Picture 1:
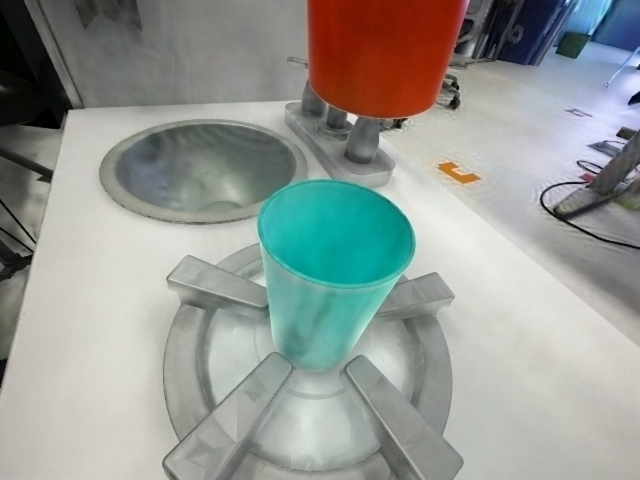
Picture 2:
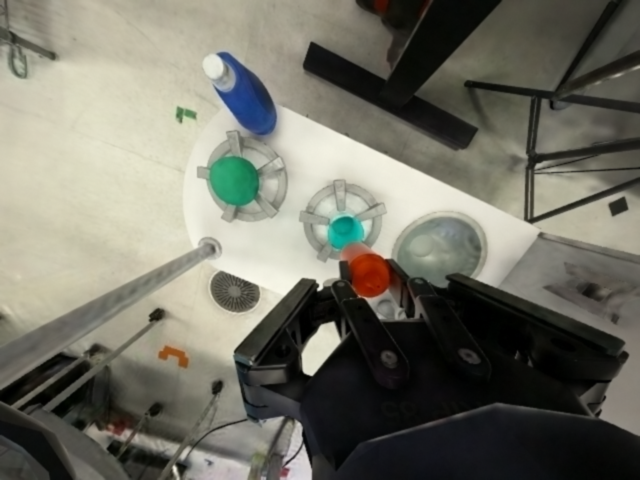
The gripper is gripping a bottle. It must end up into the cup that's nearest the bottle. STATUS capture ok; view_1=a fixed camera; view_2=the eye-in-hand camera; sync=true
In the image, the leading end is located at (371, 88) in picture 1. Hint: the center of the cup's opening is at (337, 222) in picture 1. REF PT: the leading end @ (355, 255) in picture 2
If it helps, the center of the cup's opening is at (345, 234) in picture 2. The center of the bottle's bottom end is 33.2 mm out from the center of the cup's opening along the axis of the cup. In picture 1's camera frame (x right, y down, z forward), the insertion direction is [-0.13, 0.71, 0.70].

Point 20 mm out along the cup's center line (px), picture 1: (350, 165)
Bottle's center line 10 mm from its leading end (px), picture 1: (380, 47)
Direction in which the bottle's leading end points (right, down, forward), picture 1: [-0.07, 0.63, 0.78]
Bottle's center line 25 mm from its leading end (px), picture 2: (357, 261)
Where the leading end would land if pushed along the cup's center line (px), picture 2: (352, 246)
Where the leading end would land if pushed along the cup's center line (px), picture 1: (348, 188)

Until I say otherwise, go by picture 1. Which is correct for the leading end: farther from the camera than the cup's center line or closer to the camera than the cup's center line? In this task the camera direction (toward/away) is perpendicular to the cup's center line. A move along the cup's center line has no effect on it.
Farther

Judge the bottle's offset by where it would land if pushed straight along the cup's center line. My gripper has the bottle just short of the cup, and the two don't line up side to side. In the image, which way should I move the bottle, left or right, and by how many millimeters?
Left, 1 mm

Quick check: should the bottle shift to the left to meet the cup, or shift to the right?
It should shift to the left.

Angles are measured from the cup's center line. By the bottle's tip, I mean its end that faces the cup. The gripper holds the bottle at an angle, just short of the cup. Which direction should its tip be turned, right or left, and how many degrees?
Left, 2 degrees

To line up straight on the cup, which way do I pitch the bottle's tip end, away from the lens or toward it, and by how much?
Toward the lens, 7°
